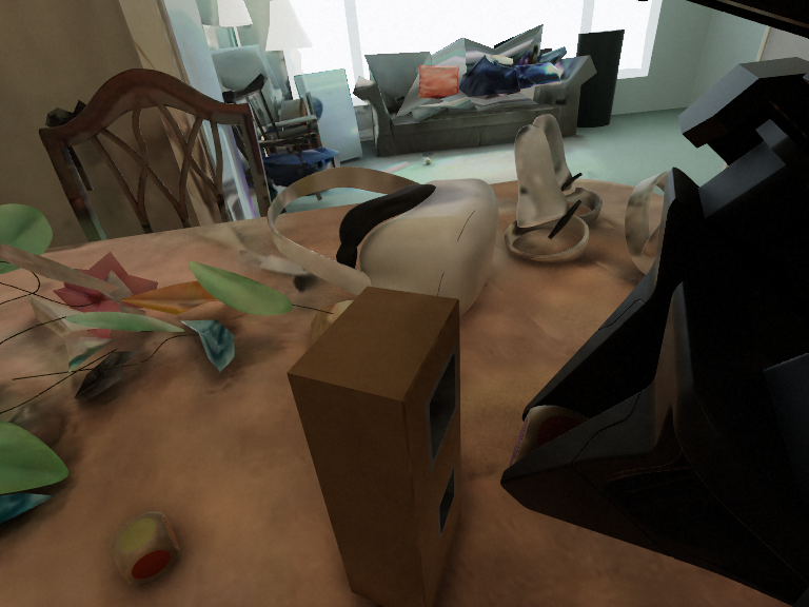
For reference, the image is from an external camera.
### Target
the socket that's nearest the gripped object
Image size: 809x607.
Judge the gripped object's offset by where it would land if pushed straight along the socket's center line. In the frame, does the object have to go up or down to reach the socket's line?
It has to go up in the frame.
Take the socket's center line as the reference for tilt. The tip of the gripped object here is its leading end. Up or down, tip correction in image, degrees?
Down 10°
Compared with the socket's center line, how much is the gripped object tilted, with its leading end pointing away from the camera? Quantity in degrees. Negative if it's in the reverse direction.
-7
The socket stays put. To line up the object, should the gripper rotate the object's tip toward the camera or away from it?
Rotate the tip 7° away from the camera.
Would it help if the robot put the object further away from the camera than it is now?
Yes
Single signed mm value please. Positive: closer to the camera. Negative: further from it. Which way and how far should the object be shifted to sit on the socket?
-12.5
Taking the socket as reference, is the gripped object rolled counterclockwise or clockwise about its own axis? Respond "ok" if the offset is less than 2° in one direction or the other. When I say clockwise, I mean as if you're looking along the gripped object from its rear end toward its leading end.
Counterclockwise
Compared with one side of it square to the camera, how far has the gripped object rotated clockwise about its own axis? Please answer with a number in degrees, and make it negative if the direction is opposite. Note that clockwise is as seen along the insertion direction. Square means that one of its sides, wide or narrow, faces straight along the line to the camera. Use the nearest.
27
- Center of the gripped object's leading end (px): (518, 441)
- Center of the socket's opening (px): (443, 405)
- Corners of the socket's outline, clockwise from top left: (454, 350), (455, 406), (432, 462), (429, 404)
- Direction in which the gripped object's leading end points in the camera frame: [-0.90, -0.33, 0.28]
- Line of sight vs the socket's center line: 77°
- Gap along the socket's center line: 26.5 mm
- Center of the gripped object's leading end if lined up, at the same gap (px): (523, 424)
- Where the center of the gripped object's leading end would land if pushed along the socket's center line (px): (431, 419)
